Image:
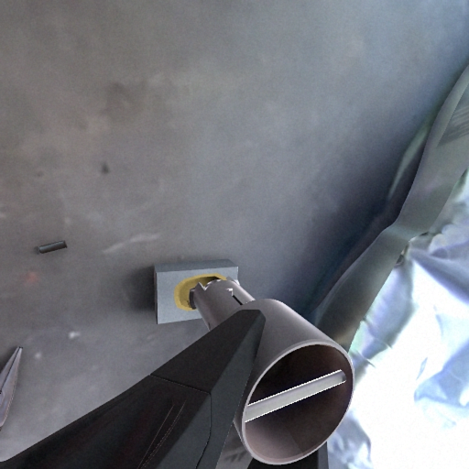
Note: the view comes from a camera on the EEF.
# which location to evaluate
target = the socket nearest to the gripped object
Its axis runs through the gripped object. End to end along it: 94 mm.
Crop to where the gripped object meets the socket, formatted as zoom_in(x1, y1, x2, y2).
zoom_in(110, 220, 340, 450)
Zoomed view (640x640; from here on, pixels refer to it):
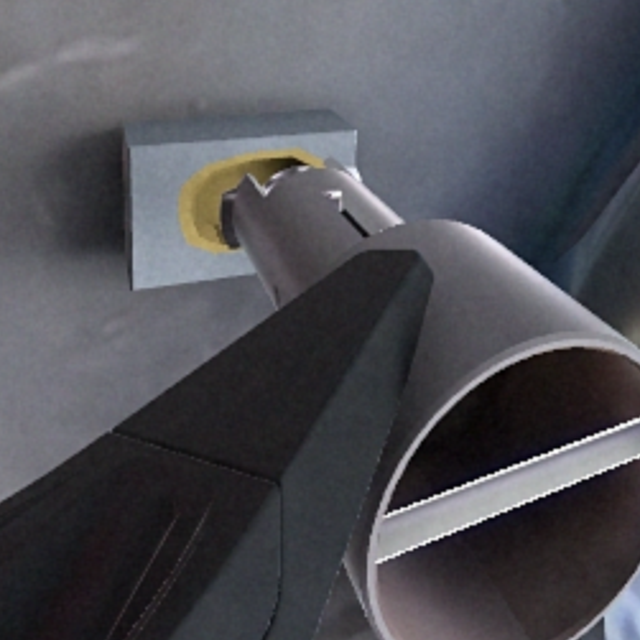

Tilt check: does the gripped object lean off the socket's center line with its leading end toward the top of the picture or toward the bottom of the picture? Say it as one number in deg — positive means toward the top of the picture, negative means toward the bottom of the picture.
-1
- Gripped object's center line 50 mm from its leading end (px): [378, 313]
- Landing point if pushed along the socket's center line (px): [261, 162]
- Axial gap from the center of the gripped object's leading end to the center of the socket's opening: 28.6 mm

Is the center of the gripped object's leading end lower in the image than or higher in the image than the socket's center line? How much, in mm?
Higher, 10.6 mm

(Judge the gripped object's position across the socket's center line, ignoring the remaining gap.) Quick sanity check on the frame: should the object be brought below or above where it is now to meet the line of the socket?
Below
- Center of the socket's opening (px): [257, 200]
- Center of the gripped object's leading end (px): [291, 203]

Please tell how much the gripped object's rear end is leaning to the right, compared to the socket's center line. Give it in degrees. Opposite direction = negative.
1
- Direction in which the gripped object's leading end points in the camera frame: [-0.36, -0.17, 0.92]
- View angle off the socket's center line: 26°

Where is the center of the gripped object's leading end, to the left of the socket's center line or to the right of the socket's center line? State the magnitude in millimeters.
Right, 1.5 mm
